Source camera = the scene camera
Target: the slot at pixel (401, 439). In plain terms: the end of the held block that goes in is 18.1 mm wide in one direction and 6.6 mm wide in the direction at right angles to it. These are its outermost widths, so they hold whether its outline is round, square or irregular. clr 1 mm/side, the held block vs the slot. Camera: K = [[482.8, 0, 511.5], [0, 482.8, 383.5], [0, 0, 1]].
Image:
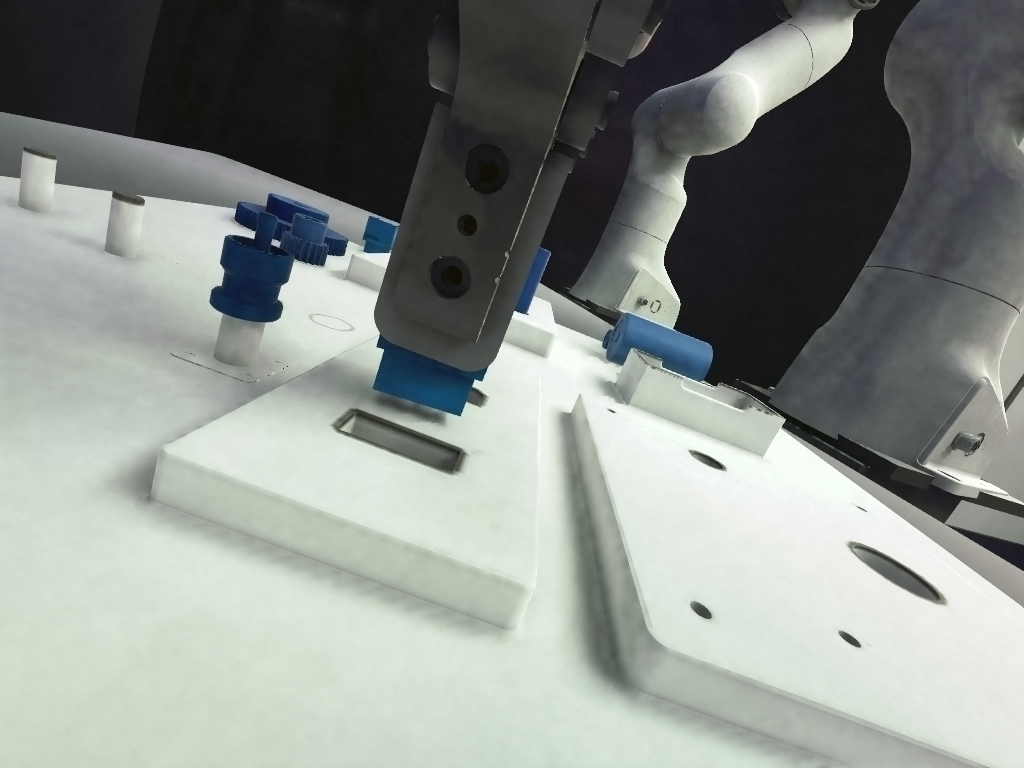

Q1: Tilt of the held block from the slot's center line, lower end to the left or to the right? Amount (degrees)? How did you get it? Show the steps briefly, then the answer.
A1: Lower end at (419, 397)
10 mm back along its center line: (435, 352)
If it were straight, that would be at (435, 352)
The difference has a component of 0.0 px to the left
At about 5.21 px/mm, that's 0.0 / 5.21 = 0.0 mm
Its top leans asin(0.0 / 10) = 0° that way
So: 0°

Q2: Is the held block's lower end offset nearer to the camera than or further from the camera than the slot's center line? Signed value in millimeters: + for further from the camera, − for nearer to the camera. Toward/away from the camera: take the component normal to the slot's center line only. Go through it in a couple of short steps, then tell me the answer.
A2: Lower end at (419, 397), slot at (401, 439)
Gap along the axis ≈ 3.1 mm
Pushed straight in, it lands at (414, 411)
Its miss has a component of 30.7 px further from the camera
Scale that way ≈ 2.19 px/mm
Offset = 30.7 / 2.19 = 14.0 mm
So: +14.0

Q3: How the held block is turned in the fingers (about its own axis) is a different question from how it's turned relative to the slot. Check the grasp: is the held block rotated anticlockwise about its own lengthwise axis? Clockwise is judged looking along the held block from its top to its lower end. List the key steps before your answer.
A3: Across its lower end, its midline runs from (375, 383) to (461, 411)
Square in the fingers, that would run from (376, 381) to (461, 413)
So it's rolled about 8° anticlockwise
So: yes

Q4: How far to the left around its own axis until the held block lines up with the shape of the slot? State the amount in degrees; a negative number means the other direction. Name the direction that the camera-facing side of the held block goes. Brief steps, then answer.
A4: Across its lower end, its midline runs from (375, 383) to (461, 411)
Matched to the slot, that would run from (376, 381) to (461, 413)
So it's rolled about 9° to the right
So: +9

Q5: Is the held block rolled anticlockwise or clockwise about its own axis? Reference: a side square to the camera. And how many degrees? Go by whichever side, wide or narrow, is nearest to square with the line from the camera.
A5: anticlockwise, 2°

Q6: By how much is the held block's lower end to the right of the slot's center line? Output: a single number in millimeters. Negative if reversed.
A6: +0.5

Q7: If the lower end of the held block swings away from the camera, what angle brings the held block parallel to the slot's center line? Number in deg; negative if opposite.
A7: 0

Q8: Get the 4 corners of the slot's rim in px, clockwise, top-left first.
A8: (336, 427), (355, 411), (460, 450), (452, 471)

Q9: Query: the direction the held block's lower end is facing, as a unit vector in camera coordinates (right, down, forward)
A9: [-0.36, 0.89, 0.27]

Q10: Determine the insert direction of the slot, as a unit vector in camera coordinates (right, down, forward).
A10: [-0.36, 0.89, 0.27]
